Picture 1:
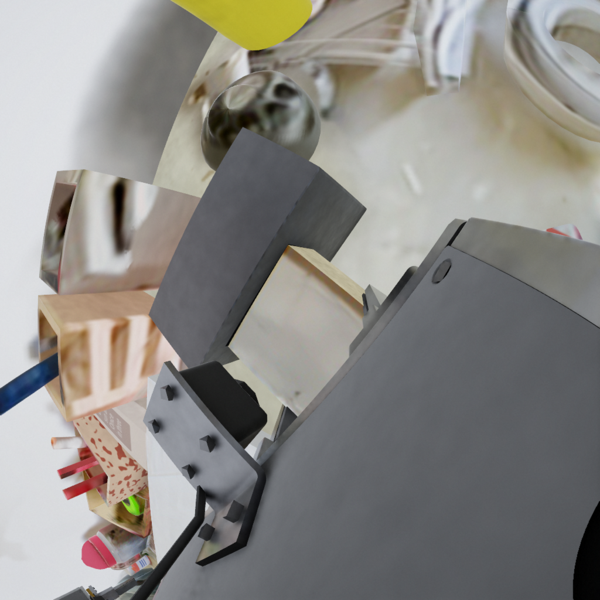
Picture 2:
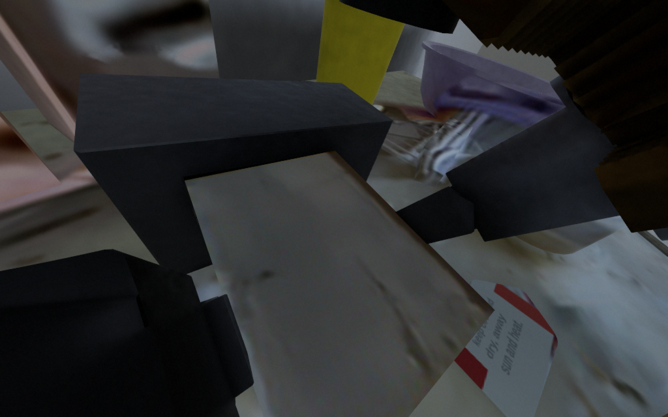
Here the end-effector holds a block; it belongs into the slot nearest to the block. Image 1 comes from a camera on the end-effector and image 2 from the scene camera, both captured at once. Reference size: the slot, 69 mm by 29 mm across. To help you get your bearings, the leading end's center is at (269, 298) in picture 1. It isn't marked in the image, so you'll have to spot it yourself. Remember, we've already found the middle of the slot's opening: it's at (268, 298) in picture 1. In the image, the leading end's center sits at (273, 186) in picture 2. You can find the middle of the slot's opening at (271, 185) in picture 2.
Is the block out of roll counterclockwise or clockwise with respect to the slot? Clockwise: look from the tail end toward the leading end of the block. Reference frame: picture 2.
Counterclockwise
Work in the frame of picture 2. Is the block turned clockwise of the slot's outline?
No.
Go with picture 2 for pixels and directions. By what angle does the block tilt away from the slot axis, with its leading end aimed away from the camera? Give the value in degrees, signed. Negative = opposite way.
0
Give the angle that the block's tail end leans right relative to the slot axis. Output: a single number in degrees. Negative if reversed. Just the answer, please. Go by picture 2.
1
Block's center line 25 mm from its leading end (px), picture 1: (301, 327)
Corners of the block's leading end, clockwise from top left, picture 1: (288, 244), (313, 249), (256, 337), (227, 346)
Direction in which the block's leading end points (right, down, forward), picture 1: [-0.71, -0.62, 0.33]
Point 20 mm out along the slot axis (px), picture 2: (289, 214)
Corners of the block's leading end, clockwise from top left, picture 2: (184, 180), (334, 150), (325, 189), (203, 226)
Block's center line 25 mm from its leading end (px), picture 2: (296, 222)
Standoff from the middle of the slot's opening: 0.9 mm
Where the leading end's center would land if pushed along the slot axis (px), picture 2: (272, 184)
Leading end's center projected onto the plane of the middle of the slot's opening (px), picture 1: (268, 297)
